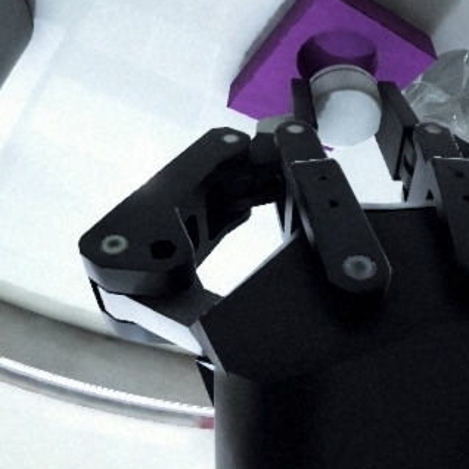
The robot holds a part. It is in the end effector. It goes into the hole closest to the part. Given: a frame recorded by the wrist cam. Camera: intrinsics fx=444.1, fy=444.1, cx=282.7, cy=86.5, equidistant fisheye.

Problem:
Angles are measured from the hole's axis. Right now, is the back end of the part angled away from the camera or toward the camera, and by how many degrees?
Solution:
Toward the camera, 11 degrees
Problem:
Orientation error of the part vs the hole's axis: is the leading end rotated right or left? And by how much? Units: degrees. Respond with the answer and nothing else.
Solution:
3° left
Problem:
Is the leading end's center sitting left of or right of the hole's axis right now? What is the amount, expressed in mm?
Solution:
0.1 mm left
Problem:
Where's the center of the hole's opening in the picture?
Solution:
(338, 62)
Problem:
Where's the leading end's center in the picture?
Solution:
(340, 97)
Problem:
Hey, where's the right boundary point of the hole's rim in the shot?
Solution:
(379, 58)
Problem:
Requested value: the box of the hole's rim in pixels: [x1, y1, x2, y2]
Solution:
[296, 28, 379, 91]
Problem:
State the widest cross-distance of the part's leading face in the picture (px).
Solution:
76
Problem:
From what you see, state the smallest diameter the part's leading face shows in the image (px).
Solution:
63
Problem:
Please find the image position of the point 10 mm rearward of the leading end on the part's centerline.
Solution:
(343, 112)
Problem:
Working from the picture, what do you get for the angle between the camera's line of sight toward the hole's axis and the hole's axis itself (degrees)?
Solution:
41
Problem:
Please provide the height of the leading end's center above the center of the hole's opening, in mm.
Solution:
21.8
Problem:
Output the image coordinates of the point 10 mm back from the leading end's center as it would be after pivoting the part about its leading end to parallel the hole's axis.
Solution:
(342, 116)
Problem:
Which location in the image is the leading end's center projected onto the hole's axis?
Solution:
(341, 98)
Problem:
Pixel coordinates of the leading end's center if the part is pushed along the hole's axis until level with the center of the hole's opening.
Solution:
(337, 61)
